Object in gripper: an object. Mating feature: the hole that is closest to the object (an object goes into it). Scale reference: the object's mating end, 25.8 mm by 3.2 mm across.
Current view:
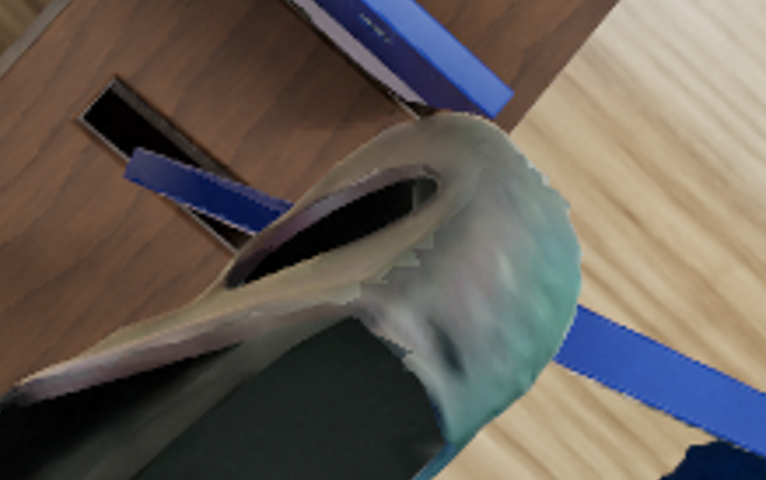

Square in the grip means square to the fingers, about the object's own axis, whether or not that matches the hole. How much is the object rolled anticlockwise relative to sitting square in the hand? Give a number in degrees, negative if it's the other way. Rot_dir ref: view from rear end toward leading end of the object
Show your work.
Across its leading end, its midline runs from (235, 228) to (249, 198)
Square in the fingers, that would run from (232, 226) to (252, 200)
So it's rolled about 15° anticlockwise
Final answer: 15
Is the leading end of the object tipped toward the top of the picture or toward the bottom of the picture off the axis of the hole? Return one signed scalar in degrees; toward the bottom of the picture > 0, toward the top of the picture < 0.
-2
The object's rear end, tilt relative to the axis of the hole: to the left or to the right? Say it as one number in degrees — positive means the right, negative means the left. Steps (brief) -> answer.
Leading end at (242, 213)
50 mm back along its center line: (495, 314)
If it were straight, that would be at (356, 296)
The difference has a component of 144.2 px to the right
At about 13.7 px/mm, that's 144.2 / 13.7 = 10.5 mm
Its rear end leans asin(10.5 / 50) = 12° that way, so its leading end points to the left
Final answer: 12
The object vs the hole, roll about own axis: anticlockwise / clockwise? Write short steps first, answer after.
Across its leading end, its midline runs from (235, 228) to (249, 198)
Matched to the hole, that would run from (232, 225) to (252, 200)
So it's rolled about 16° anticlockwise
Final answer: Anticlockwise
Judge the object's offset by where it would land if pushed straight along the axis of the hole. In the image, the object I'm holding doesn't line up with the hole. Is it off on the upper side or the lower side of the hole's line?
lower
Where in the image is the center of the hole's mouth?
(198, 186)
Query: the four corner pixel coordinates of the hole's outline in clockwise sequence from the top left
(115, 73), (318, 248), (279, 295), (73, 120)
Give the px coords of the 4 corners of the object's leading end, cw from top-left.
(136, 146), (355, 246), (342, 275), (121, 176)
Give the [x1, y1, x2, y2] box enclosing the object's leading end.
[121, 146, 355, 275]
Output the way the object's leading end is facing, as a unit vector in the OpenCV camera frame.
[-0.48, -0.02, 0.88]
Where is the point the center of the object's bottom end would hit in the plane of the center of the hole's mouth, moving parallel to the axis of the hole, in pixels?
(222, 198)
